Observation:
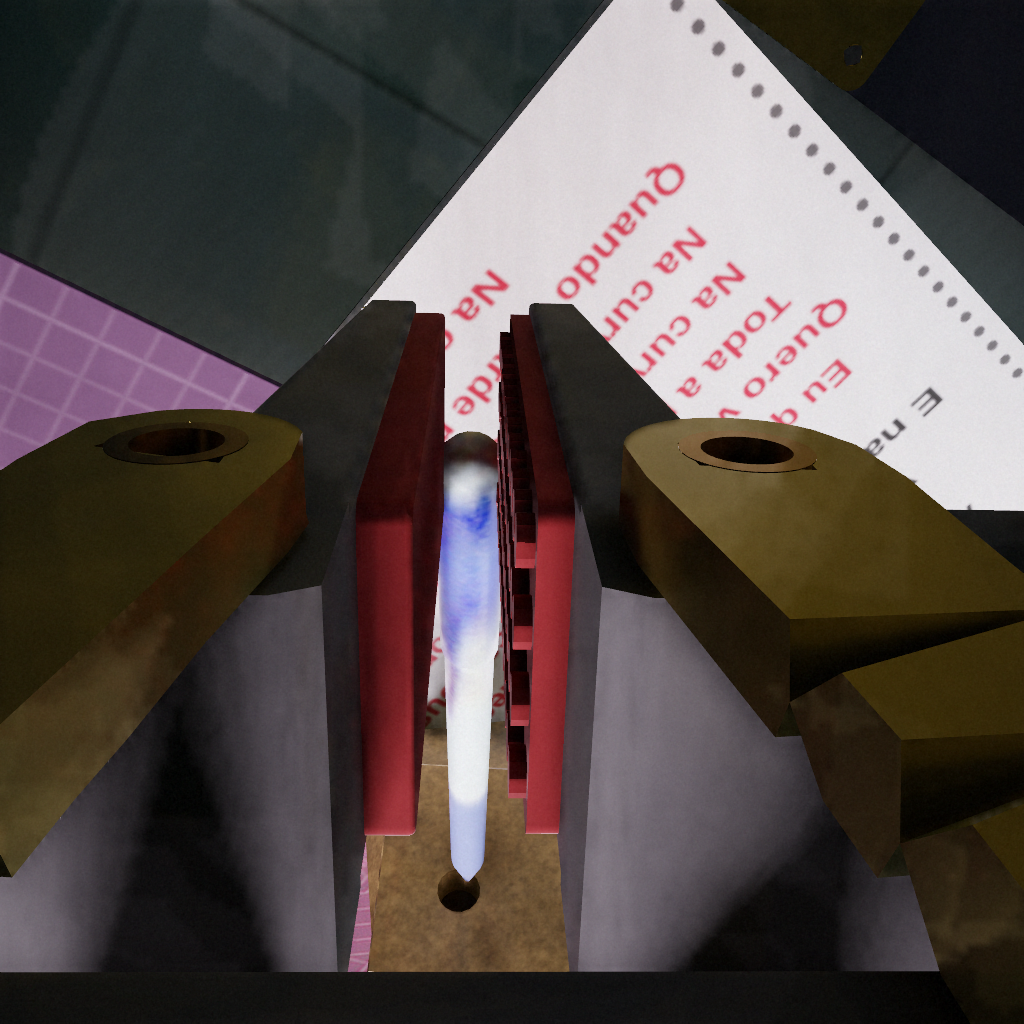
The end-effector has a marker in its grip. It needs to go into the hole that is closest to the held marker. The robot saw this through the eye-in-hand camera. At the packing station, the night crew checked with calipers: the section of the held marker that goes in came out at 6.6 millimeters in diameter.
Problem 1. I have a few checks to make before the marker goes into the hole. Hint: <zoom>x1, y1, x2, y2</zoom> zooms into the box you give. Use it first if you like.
<zoom>410, 820, 530, 940</zoom>
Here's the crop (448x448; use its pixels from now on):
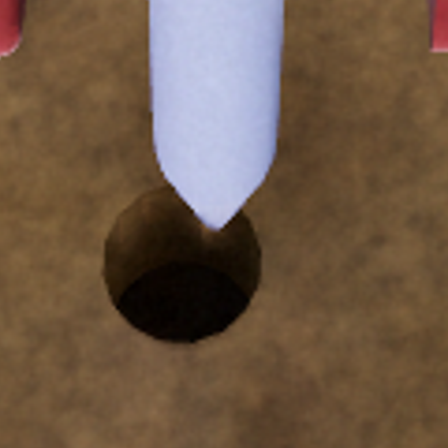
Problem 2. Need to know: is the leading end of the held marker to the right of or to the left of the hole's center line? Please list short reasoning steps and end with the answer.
Leading end at (215, 215), hole at (182, 262)
Gap along the axis ≈ 2.6 mm
Pushed straight in, it lands at (215, 230)
Its miss has a component of 33.1 px to the right
Scale that way ≈ 16.73 px/mm
Offset = 33.1 / 16.73 = 2.0 mm
Answer: right
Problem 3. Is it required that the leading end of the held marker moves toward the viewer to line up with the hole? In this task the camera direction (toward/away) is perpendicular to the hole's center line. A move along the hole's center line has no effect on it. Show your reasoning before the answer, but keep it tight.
Leading end at (215, 215), hole at (182, 262)
Gap along the axis ≈ 2.6 mm
Pushed straight in, it lands at (215, 230)
Its miss has a component of 30.9 px away from the viewer
Scale that way ≈ 16.79 px/mm
Offset = 30.9 / 16.79 = 1.8 mm
Answer: yes
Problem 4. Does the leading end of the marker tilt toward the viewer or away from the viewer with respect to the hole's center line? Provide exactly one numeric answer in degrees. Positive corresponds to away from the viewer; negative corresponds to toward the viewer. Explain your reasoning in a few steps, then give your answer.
Leading end at (215, 215)
30 mm back along its center line: (216, 49)
If it were straight, that would be at (216, 20)
The difference has a component of 28.8 px toward the viewer
At about 18.2 px/mm, that's 28.8 / 18.2 = 1.6 mm
Its rear end leans asin(1.6 / 30) = 3° that way, so its leading end points away from the viewer
Answer: 3
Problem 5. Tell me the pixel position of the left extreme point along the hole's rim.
(101, 263)
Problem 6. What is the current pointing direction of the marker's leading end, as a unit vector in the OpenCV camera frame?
[-0.04, 0.58, 0.81]
